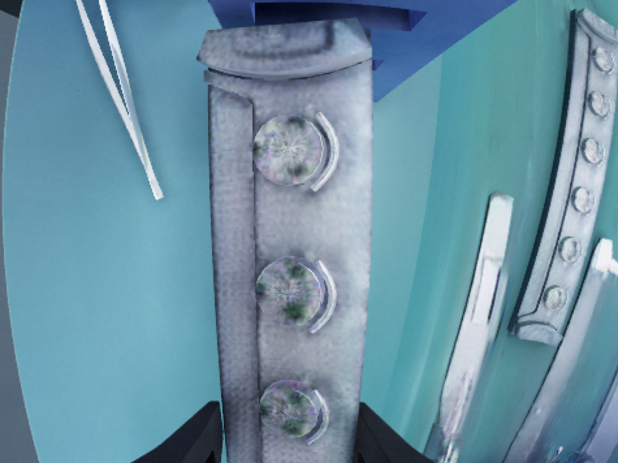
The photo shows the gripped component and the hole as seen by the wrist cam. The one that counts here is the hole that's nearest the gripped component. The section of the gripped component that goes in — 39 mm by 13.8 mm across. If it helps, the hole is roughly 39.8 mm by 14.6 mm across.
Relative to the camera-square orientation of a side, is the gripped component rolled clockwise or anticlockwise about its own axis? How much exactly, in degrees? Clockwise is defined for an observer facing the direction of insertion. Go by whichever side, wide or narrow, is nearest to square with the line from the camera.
anticlockwise, 11 deg
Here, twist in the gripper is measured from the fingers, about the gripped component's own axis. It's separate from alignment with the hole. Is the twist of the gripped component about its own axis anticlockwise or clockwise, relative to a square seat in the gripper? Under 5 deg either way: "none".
anticlockwise
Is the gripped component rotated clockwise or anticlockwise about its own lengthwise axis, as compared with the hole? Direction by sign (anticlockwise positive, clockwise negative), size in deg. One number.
11
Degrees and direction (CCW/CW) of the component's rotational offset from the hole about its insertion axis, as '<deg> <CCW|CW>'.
11 CCW
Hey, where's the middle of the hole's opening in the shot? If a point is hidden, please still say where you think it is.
(337, 14)
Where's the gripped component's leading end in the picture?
(285, 31)
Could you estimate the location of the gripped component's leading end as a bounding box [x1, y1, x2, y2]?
[205, 17, 370, 48]
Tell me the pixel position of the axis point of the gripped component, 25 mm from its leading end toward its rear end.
(287, 130)
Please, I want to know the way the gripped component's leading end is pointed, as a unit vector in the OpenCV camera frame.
[-0.01, -0.95, -0.32]
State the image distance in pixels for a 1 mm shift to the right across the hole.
4.2
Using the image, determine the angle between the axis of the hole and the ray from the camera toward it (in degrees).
67 deg
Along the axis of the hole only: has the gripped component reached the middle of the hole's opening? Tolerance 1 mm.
no
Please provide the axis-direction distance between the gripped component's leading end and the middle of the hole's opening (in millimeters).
5 mm
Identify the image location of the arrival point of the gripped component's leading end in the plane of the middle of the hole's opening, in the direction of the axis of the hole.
(285, 13)
